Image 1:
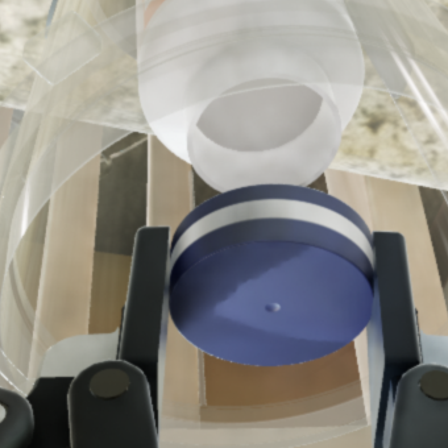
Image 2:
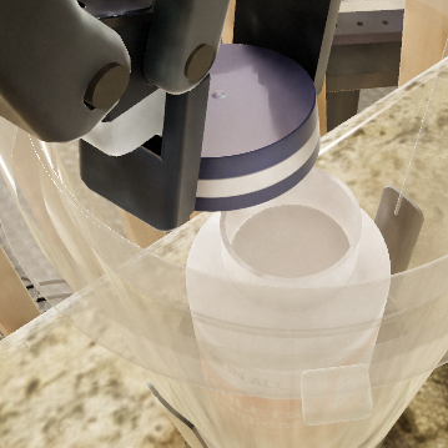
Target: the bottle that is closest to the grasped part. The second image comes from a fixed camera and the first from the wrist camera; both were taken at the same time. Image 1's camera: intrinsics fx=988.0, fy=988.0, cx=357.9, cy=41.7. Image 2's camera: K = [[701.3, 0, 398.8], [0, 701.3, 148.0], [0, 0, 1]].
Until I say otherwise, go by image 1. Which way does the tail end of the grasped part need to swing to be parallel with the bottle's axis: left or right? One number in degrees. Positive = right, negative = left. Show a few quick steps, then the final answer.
Leading end at [273, 251]
10 mm back along its center line: [272, 293]
If it were straight, that would be at [279, 287]
The difference has a component of 7.9 px left
At about 5.28 px/mm, that's 7.9 / 5.28 = 1.5 mm
Its tail end leans asin(1.5 / 10) = 9° that way, so its leading end points right
Final answer: 9
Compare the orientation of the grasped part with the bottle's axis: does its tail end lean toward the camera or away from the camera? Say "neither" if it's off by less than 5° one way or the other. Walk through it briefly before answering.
Leading end at [273, 251]
10 mm back along its center line: [272, 293]
If it were straight, that would be at [279, 287]
The difference has a component of 4.5 px away from the camera
At about 3.79 px/mm, that's 4.5 / 3.79 = 1.2 mm
Its tail end leans asin(1.2 / 10) = 7° that way, so its leading end points toward the camera
Final answer: away
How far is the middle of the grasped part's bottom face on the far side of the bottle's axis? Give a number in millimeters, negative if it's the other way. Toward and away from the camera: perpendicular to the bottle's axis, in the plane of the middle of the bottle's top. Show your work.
Image 1: leading end at [273, 251], bottle at [265, 138]
Image 2: leading end at [225, 145], bottle at [292, 219]
Let g be the gap along the axis, d the offset away from image 1's camera, and s the offset to the right in image 1
s ≈ -2.9 mm
In image 1 it looks 22.3 mm out along the axis: 0.6 g + 0.8 d + 0.01 s = 22.3
In image 2 it looks -14.5 mm across the axis (right is positive): -0.93 d - 0.36 s = -14.5
Solving: g = 14.9 mm, d = 16.7 mm
Final answer: 16.7
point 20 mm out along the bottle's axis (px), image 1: [278, 201]
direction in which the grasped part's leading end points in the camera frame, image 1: [-0.06, -0.62, 0.78]
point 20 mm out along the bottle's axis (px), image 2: [293, 165]
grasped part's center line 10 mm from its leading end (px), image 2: [220, 108]
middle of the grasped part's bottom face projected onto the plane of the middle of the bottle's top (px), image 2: [229, 186]
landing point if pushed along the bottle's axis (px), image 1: [264, 203]
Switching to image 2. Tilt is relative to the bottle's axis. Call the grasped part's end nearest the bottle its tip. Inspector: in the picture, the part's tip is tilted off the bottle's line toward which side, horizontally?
Right
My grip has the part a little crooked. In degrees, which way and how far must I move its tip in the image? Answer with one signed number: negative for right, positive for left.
2°
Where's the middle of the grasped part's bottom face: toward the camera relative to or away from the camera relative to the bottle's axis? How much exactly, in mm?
9.9 mm away
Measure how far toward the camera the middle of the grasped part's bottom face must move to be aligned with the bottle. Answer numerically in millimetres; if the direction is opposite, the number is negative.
9.9
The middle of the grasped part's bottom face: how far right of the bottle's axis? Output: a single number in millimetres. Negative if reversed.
-13.8
